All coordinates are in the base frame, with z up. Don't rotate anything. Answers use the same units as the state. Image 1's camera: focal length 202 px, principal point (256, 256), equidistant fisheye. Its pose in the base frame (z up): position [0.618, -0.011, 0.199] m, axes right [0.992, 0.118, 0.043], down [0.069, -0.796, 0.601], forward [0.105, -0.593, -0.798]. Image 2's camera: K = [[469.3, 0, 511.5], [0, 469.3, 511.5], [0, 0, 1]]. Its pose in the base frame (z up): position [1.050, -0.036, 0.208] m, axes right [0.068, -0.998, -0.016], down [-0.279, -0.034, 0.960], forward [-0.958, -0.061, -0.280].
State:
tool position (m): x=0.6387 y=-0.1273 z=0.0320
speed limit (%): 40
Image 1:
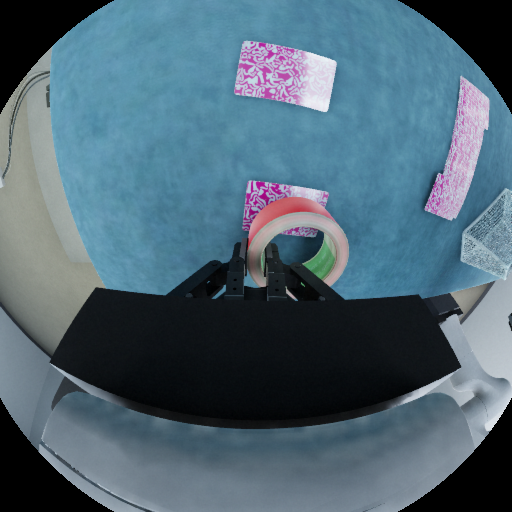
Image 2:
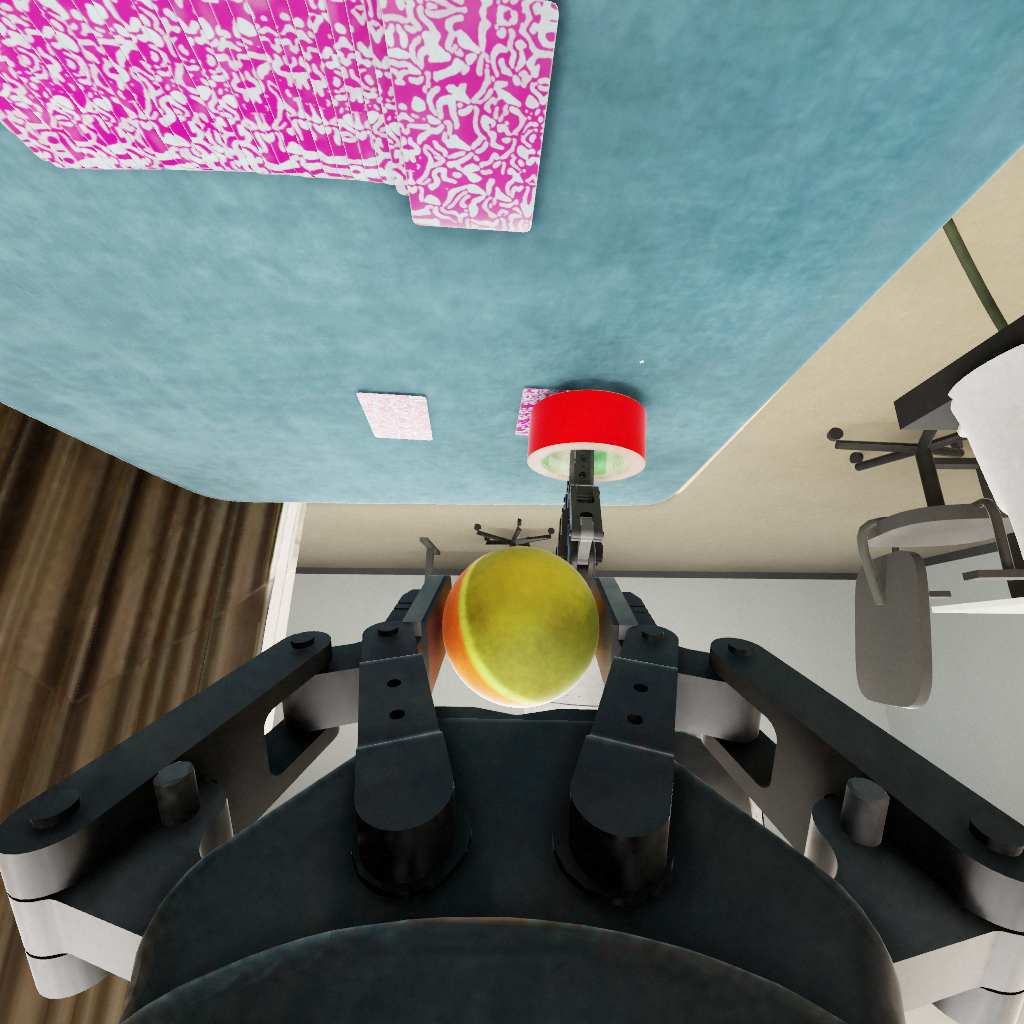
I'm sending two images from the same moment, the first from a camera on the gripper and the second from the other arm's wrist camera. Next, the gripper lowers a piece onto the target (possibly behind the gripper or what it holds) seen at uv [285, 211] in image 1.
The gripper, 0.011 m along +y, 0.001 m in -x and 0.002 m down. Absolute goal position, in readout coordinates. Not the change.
x=0.6377 y=-0.1163 z=0.0300
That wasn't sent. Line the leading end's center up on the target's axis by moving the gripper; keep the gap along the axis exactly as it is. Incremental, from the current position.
x=-0.0136 y=0.0304 z=0.0000
